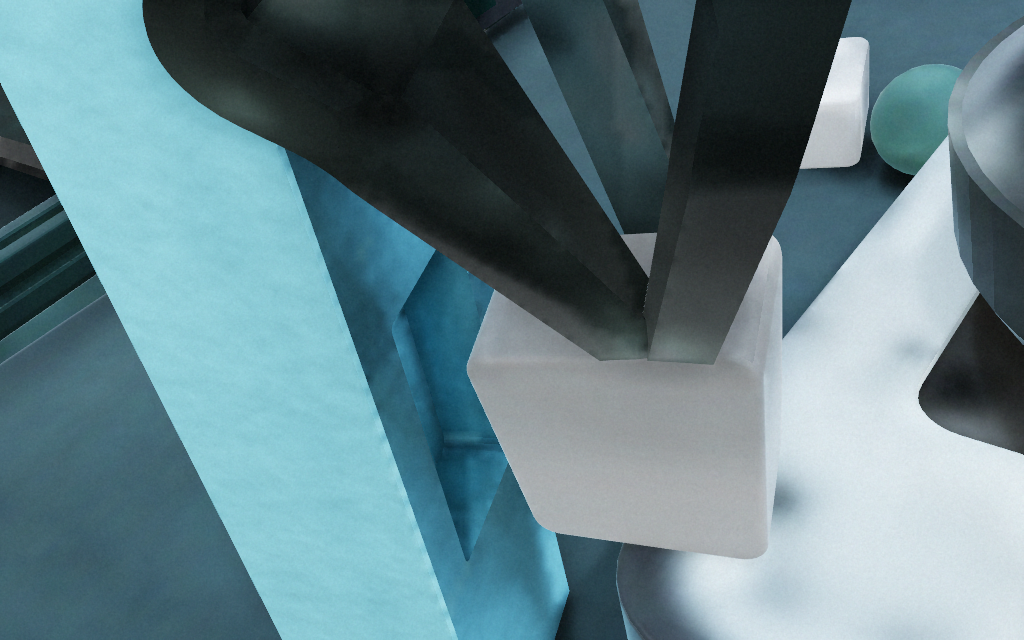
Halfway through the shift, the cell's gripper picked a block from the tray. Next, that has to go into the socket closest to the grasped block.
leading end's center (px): (521, 391)
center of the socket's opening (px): (460, 396)
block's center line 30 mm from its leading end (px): (732, 401)
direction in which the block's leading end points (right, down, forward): [-0.93, -0.02, 0.37]
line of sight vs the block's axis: 69°
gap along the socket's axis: 8.5 mm
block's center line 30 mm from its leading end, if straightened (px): (733, 403)
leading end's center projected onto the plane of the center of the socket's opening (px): (466, 388)
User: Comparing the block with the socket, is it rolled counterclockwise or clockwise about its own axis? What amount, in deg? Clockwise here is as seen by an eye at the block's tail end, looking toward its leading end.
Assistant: counterclockwise, 10°
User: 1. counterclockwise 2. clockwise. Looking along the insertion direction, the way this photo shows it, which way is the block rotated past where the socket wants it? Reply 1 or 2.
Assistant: 1
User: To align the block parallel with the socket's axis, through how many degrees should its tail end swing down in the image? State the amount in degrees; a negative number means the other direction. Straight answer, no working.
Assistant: 0
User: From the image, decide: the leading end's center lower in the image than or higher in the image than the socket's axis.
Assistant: higher
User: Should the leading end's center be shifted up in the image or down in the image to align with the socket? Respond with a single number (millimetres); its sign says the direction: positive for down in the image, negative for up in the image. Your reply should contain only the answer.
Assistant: 1.2
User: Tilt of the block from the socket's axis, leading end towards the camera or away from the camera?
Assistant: away
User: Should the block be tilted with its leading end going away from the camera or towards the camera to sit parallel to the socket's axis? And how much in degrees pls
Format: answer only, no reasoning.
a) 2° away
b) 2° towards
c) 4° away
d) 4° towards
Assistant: b
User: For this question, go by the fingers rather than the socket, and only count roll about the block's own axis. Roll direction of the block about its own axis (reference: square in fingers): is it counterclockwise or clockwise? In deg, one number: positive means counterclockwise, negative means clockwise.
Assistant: 9
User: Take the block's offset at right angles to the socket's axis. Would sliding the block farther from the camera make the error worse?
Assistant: Yes
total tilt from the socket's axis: 2°
